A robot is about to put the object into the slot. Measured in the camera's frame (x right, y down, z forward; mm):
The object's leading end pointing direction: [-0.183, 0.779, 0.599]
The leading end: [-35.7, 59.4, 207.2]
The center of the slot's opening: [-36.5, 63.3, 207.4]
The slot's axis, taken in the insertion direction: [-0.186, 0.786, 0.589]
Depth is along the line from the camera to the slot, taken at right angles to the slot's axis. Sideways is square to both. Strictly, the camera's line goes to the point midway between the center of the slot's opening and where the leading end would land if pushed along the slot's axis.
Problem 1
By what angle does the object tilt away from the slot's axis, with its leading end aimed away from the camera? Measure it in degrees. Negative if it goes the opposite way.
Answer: 1

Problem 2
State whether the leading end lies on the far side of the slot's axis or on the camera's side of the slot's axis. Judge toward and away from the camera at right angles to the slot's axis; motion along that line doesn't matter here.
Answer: far side

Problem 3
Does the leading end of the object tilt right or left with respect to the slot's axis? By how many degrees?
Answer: 0°

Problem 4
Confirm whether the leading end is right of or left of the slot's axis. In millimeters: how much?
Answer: right, 0.3 mm
